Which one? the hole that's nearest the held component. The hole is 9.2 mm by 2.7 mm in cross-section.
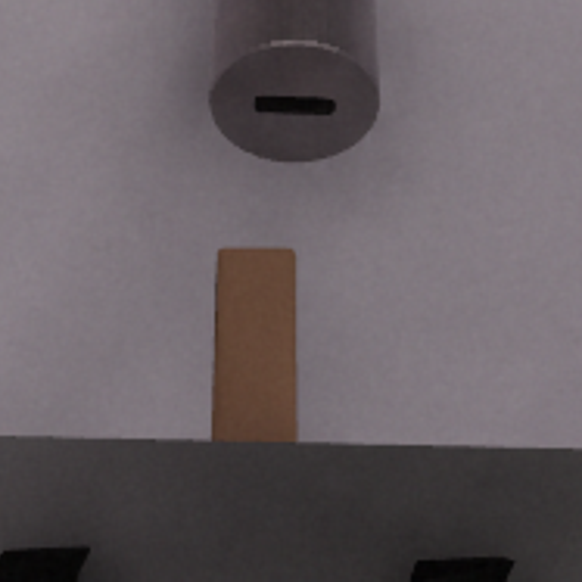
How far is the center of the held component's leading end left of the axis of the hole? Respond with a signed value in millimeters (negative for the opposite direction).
4.1
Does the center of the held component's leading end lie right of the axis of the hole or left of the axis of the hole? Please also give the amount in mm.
Left, 4.1 mm
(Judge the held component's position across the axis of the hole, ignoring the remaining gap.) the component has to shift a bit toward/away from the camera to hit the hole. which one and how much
toward, 5.5 mm
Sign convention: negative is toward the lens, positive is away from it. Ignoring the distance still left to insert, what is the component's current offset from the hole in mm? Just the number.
5.5
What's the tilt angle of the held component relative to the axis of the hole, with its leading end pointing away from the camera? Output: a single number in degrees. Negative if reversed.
-1
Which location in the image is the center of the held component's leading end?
(256, 250)
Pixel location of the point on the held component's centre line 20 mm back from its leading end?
(254, 405)
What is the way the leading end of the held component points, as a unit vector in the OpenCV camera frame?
[0.04, -0.69, 0.72]
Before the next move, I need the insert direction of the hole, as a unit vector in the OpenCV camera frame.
[0.04, -0.68, 0.73]
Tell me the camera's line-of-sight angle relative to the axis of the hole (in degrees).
46°
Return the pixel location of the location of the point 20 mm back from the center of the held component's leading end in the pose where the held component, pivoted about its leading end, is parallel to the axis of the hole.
(254, 404)
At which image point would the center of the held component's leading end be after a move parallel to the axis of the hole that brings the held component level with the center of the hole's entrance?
(257, 139)
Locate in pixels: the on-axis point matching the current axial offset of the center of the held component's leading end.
(295, 216)
